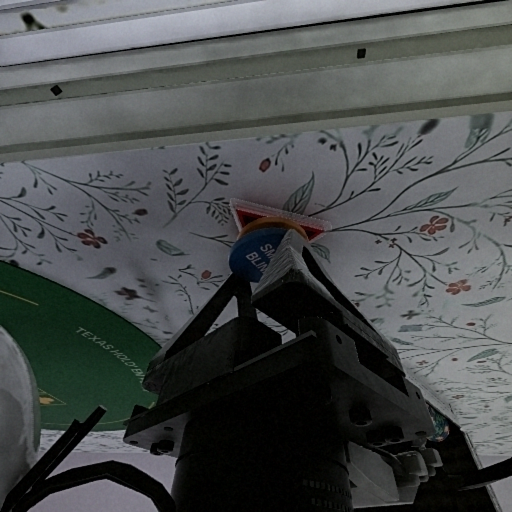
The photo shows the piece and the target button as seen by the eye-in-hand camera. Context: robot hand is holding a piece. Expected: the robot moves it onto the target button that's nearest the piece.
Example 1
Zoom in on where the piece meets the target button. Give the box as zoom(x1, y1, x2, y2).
zoom(190, 150, 340, 300)
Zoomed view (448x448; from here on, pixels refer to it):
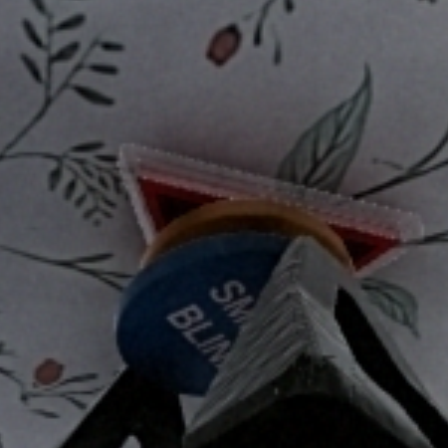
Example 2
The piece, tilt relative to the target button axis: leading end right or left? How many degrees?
left, 8°
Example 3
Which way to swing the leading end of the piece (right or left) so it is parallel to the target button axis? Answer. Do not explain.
right
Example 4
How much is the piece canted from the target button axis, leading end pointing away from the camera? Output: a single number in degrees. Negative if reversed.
-8
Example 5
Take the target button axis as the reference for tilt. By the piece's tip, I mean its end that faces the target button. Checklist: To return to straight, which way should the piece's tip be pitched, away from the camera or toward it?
The tip should be pitched 8° away from the camera.
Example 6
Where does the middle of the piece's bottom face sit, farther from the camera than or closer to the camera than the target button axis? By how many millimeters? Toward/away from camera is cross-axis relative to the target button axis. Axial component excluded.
closer, 4 mm
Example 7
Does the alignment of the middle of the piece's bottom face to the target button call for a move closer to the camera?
no
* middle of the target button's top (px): (246, 302)
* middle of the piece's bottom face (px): (229, 311)
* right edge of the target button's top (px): (357, 301)
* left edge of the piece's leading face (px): (115, 325)
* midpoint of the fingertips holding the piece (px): (230, 321)
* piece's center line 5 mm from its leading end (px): (232, 330)
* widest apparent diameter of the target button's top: 219 px
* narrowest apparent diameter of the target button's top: 164 px
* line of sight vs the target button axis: 42°
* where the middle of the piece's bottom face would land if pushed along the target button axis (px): (229, 289)
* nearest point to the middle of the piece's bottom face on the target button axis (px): (246, 325)
